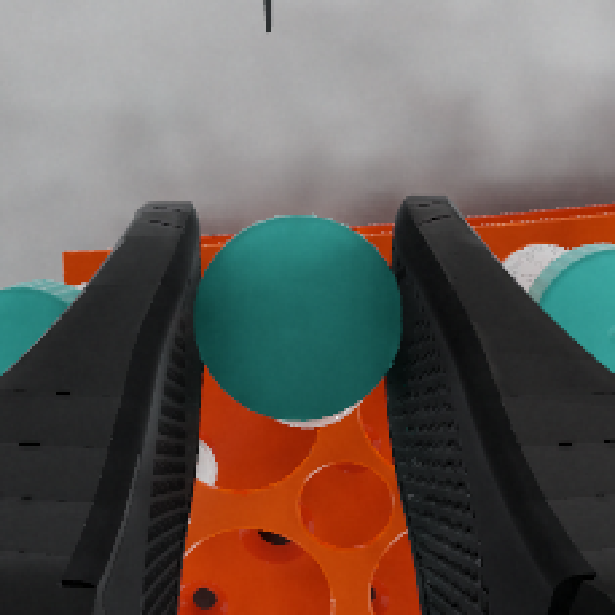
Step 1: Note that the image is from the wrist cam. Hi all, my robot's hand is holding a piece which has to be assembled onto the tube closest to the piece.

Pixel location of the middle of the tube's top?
[306, 361]
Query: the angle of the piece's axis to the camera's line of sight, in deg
4
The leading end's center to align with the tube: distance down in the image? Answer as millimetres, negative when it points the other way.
7.8
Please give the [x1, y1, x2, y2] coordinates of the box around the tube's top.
[238, 294, 375, 428]
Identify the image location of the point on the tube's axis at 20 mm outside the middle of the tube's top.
[292, 390]
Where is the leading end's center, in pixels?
[296, 312]
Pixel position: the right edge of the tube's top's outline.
[375, 362]
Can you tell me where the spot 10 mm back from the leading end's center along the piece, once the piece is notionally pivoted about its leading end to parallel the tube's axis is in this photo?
[288, 323]
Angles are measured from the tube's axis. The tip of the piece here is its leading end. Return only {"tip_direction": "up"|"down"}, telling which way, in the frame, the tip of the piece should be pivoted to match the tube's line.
{"tip_direction": "up"}
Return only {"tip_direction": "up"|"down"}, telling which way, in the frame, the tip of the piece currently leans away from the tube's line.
{"tip_direction": "down"}
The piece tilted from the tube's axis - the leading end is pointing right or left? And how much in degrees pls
6 deg left
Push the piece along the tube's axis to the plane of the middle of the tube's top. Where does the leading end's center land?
[306, 299]
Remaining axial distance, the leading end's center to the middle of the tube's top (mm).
Can't tell exactly when looking along the axis: roughly 6 to 21 mm. A side view would help.
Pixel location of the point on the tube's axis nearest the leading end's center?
[296, 383]
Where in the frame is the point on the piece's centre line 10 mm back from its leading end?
[298, 319]
